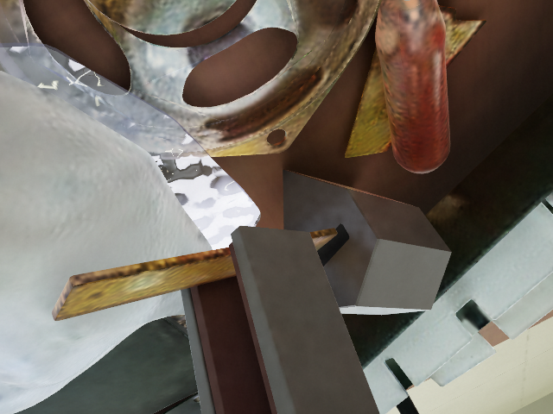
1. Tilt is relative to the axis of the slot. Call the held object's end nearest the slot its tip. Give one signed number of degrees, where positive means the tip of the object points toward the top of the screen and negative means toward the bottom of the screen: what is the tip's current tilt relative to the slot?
14

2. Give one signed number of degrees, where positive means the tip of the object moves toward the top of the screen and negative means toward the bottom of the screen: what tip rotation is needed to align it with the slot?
-14

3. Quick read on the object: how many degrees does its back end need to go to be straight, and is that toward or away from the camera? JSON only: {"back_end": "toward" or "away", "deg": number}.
{"back_end": "away", "deg": 9}

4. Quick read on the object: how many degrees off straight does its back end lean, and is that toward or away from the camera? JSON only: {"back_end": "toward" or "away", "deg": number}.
{"back_end": "toward", "deg": 9}

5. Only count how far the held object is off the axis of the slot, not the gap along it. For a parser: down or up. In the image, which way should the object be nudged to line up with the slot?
down

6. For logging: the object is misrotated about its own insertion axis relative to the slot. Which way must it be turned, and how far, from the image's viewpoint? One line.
counterclockwise 10 degrees

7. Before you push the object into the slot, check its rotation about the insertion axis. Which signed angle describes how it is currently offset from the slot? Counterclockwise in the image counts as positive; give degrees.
-10°

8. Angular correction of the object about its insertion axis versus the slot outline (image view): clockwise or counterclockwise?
counterclockwise
